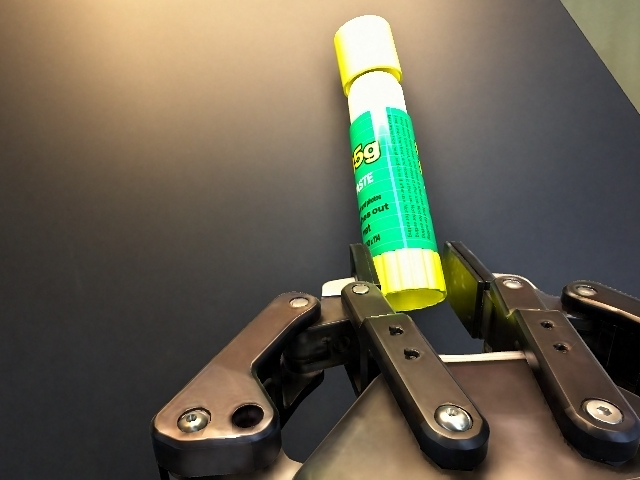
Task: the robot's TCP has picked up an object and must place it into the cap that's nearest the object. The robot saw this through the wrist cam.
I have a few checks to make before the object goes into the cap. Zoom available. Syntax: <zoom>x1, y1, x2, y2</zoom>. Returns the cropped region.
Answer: <zoom>280, 30, 540, 290</zoom>
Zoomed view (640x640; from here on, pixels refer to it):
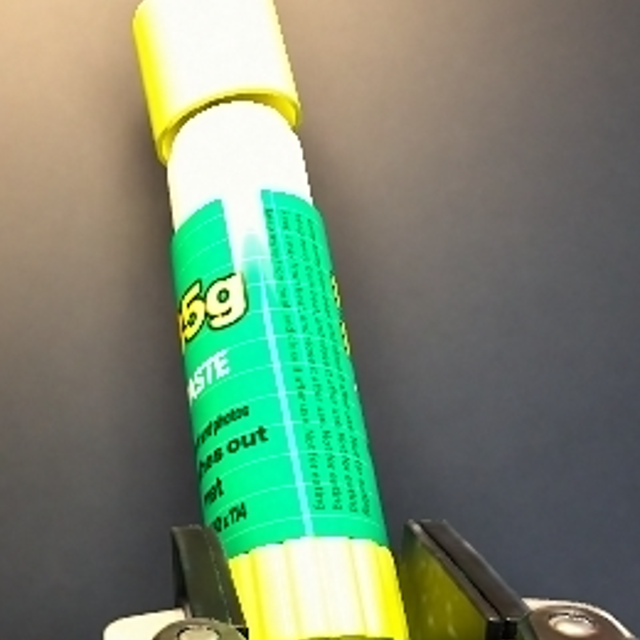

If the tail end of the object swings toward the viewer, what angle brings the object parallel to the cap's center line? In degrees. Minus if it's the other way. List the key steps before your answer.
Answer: If it were straight, the object would be seen about 59° from end-on
It's seen about 47° from end-on
Its tail end leans 59 - 47 = 12° toward the viewer, so its leading end points away from the viewer
=> -12

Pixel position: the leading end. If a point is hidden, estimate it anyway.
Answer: [231, 147]

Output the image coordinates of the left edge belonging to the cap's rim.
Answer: [163, 155]

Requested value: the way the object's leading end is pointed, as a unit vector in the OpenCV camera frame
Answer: [-0.07, -0.90, 0.43]

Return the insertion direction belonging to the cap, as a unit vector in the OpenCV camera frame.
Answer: [-0.17, -0.96, 0.24]

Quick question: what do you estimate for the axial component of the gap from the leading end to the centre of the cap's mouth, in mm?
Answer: 3.7 mm

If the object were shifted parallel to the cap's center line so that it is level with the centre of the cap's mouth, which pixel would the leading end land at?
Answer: [227, 131]
